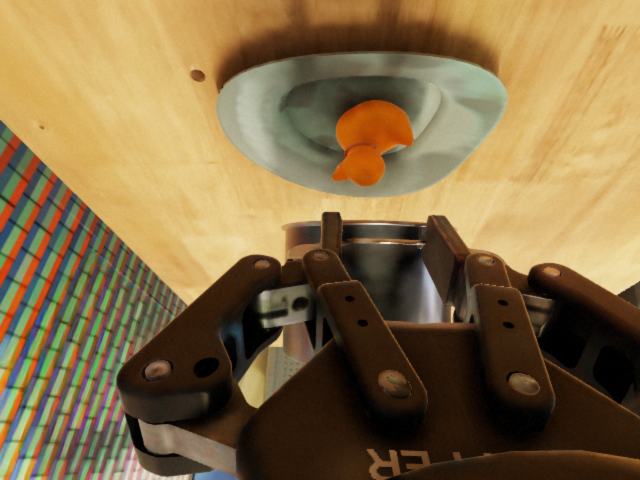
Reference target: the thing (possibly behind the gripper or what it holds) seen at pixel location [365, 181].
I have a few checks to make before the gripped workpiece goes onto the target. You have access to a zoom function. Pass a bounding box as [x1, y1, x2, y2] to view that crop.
[210, 80, 500, 370]
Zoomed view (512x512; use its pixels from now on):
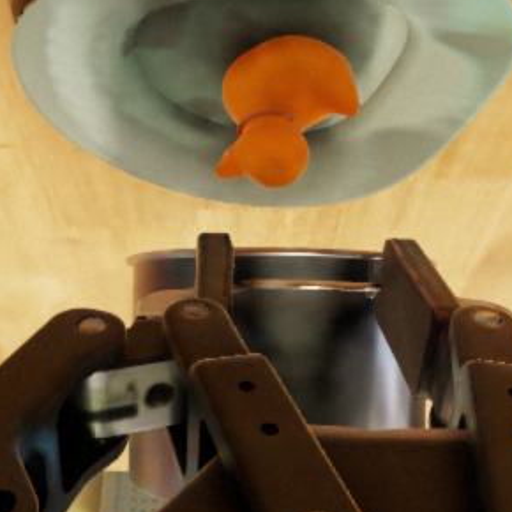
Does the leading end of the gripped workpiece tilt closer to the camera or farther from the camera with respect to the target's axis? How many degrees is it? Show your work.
If it were straight, the gripped workpiece would be seen about 59° from end-on
It's seen about 85° from end-on
Its rear end leans 85 - 59 = 26° farther from the camera, so its leading end points closer to the camera
Answer: Closer, 26 degrees
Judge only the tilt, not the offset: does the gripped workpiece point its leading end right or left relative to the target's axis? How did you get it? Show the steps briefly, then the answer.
Leading end at (277, 261)
30 mm back along its center line: (275, 356)
If it were straight, that would be at (278, 348)
The difference has a component of 3.7 px left
At about 3.29 px/mm, that's 3.7 / 3.29 = 1.1 mm
Its rear end leans asin(1.1 / 30) = 2° that way, so its leading end points right
Answer: Right
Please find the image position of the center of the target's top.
(275, 178)
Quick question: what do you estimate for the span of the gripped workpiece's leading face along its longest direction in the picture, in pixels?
311 px
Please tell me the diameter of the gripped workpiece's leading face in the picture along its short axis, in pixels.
27 px
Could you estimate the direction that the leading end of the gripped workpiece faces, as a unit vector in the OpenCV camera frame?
[0.02, -1.00, 0.05]
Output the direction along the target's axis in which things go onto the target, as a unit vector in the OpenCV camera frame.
[0.04, -0.87, 0.48]
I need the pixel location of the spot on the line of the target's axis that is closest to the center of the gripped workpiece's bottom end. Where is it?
(276, 261)
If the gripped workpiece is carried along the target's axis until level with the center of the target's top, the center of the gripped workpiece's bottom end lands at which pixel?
(275, 179)
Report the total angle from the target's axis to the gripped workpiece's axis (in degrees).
26 degrees
